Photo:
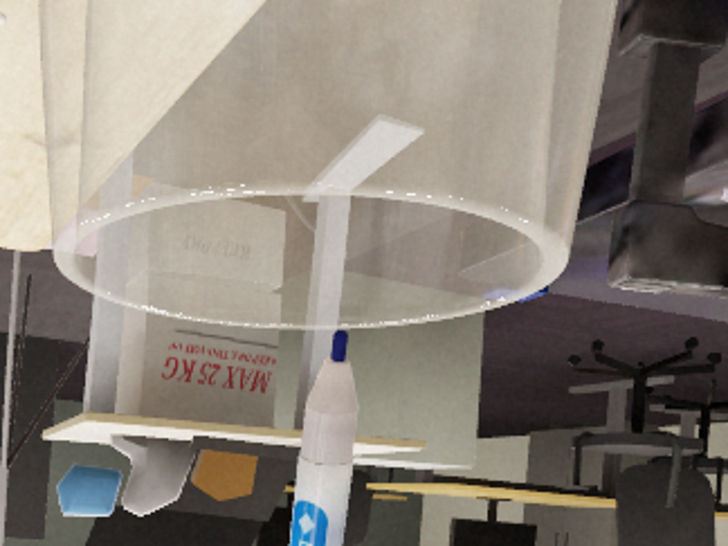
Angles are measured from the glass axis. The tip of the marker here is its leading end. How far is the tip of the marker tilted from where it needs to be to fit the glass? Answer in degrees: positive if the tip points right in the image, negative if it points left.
+3°
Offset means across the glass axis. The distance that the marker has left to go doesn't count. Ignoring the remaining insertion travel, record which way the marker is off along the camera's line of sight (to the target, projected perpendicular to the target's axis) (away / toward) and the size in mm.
Away, 3.2 mm
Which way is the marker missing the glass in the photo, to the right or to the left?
It's missing it to the right.
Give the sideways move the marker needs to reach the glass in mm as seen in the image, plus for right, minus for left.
-7.5 mm
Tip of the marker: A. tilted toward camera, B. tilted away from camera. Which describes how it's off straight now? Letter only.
A
